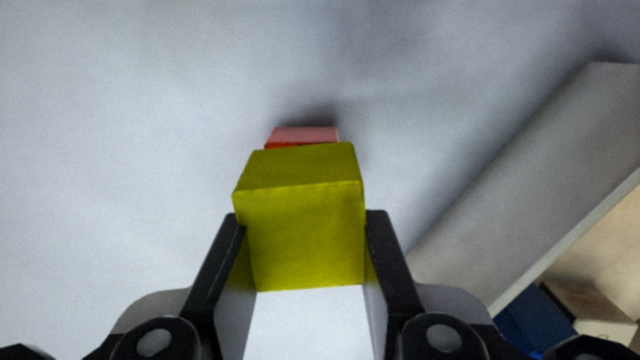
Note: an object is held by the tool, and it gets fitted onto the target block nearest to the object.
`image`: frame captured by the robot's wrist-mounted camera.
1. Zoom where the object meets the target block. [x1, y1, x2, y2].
[160, 90, 390, 320]
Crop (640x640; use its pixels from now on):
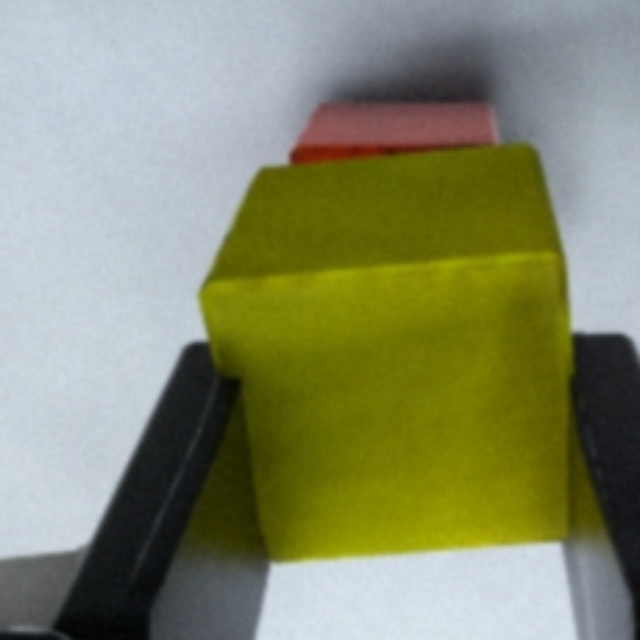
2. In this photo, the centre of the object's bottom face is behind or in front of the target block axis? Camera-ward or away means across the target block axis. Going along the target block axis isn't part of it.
in front
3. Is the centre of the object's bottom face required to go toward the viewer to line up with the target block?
no
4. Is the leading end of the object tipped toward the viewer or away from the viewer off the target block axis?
toward
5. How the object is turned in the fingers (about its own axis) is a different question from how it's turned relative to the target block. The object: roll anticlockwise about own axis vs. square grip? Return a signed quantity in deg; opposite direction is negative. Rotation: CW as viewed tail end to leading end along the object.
4
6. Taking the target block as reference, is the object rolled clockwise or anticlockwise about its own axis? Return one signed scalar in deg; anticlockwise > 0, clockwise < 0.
6
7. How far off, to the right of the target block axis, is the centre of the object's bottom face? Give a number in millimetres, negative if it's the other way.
2.3
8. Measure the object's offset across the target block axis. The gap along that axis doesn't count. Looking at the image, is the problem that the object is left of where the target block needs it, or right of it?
It's right of it.
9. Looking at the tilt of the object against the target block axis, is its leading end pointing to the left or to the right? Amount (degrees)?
1 degree left
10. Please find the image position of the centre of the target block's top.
(396, 247)
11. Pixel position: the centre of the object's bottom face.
(411, 278)
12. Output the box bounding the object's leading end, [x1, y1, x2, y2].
[252, 138, 554, 402]
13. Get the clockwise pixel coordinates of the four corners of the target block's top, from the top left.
(285, 146), (503, 145), (499, 341), (297, 341)
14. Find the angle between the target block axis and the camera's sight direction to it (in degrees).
21
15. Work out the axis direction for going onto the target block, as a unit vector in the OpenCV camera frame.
[0.01, -0.35, 0.94]
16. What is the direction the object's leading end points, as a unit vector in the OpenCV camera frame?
[0.00, -0.43, 0.90]
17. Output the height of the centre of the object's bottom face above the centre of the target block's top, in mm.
29.1
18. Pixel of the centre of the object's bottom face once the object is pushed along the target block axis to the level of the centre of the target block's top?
(418, 198)
